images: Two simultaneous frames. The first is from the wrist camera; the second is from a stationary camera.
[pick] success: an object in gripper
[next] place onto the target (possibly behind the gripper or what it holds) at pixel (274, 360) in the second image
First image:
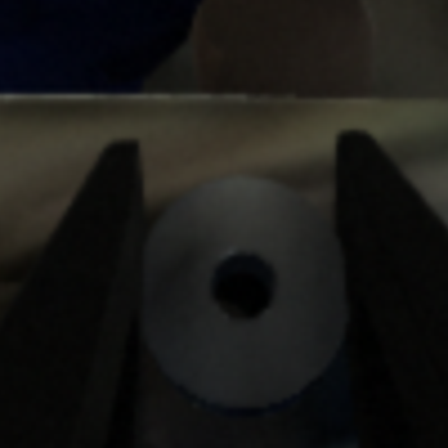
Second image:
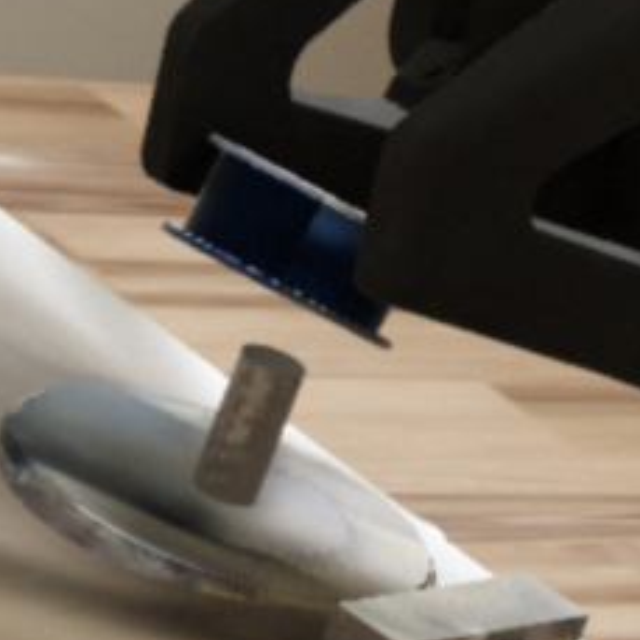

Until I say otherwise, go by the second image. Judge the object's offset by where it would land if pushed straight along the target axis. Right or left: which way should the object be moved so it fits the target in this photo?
right
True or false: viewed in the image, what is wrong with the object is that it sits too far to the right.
False
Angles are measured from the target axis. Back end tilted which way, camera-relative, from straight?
Away from the camera.
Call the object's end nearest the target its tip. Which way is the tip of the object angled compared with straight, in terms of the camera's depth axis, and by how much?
Toward the camera, 17°
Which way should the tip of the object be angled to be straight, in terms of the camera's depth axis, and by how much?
Away from the camera, 17°
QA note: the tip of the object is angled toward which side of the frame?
Left
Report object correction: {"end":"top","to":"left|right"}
{"end":"top","to":"left"}
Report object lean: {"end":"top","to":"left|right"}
{"end":"top","to":"right"}
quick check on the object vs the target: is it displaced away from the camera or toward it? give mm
away from the camera, 1.7 mm
